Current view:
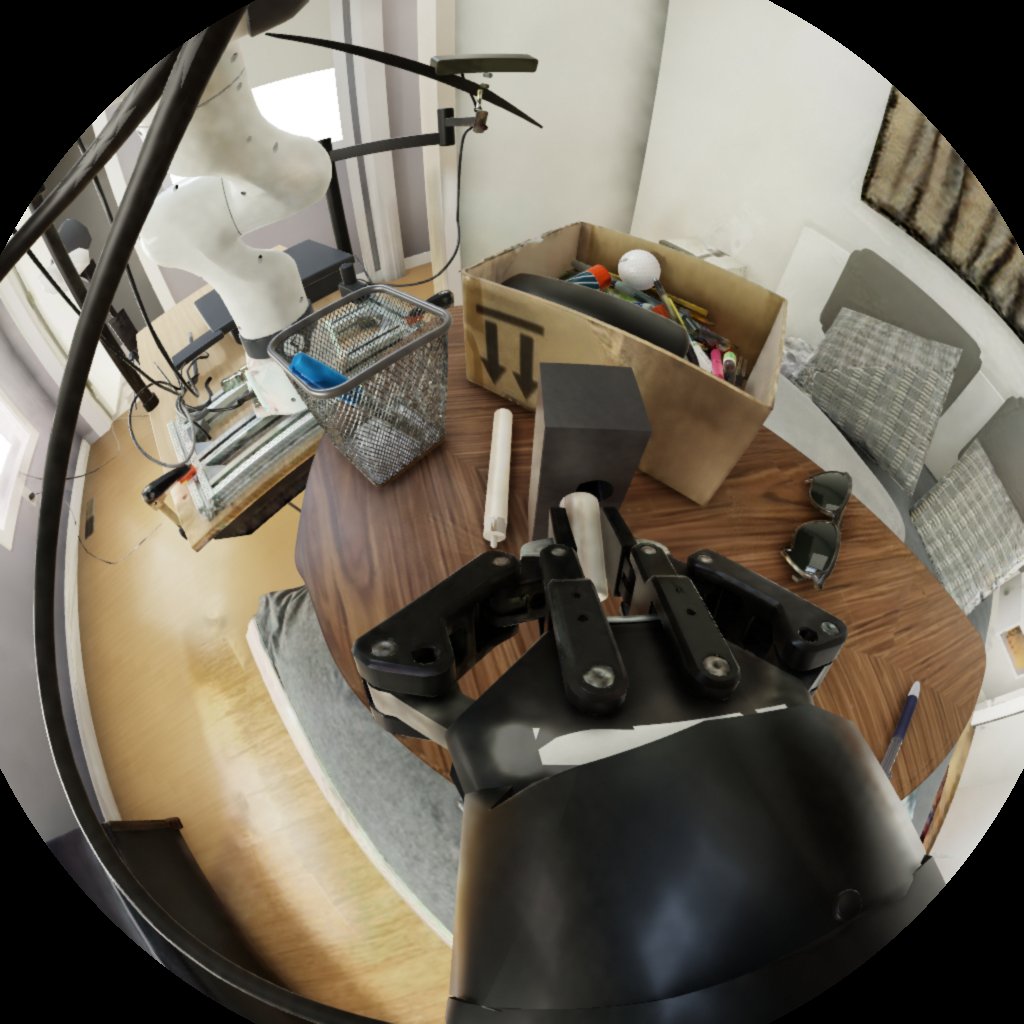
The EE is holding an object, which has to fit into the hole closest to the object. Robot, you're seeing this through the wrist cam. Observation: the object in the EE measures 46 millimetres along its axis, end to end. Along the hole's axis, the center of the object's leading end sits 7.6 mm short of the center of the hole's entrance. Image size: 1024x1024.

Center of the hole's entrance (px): (593, 491)
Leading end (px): (578, 501)
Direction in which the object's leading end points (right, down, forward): [0.00, -0.86, 0.51]
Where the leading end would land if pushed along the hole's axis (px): (576, 487)

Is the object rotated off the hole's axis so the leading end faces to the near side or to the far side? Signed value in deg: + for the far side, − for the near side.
-1

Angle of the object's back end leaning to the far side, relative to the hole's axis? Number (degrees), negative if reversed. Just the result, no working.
1

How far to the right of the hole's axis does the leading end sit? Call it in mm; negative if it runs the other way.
-8

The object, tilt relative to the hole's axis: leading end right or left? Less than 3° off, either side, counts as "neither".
neither

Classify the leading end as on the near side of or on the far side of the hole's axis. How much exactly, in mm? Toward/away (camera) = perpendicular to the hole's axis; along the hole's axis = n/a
Near side, 5 mm
